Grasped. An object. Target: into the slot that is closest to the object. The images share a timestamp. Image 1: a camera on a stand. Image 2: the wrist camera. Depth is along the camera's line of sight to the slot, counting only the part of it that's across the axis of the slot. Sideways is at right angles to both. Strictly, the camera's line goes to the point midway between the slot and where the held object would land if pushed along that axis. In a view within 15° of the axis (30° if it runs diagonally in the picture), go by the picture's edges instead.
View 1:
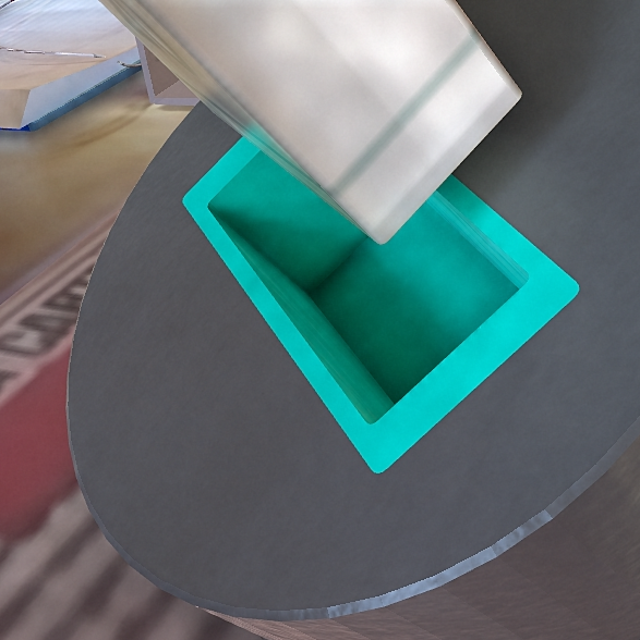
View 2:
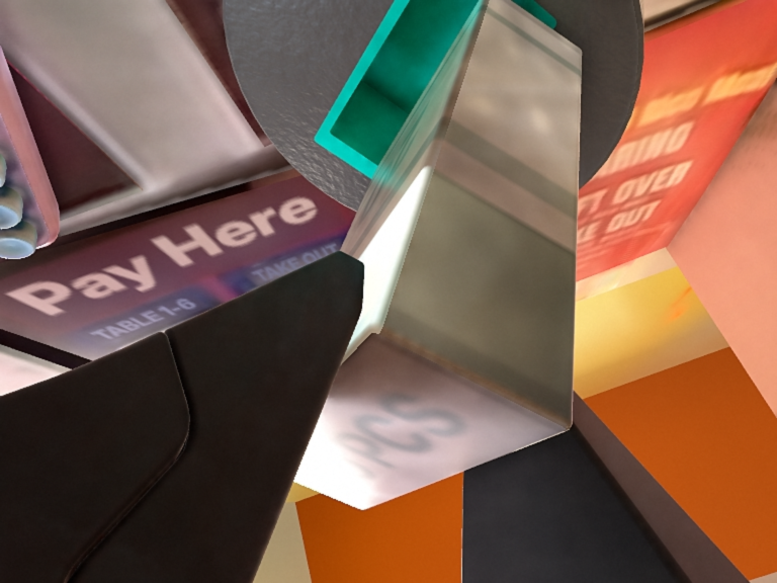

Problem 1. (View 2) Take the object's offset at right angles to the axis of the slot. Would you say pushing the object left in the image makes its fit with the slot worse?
No

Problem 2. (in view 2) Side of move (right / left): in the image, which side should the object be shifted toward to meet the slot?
Left

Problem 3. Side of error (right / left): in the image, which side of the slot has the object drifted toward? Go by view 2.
Right

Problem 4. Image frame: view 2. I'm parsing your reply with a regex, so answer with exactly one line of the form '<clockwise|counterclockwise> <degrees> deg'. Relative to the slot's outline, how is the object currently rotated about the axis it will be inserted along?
counterclockwise 5 deg

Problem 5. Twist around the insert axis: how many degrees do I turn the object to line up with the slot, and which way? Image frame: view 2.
5°, clockwise

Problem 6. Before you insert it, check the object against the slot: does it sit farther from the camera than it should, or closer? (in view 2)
Closer

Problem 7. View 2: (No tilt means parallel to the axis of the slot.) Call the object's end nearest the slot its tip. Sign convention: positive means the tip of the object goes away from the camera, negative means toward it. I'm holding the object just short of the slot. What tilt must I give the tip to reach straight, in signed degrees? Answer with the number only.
-4

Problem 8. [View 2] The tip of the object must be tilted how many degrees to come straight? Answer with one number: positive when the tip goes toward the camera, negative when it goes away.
+4°
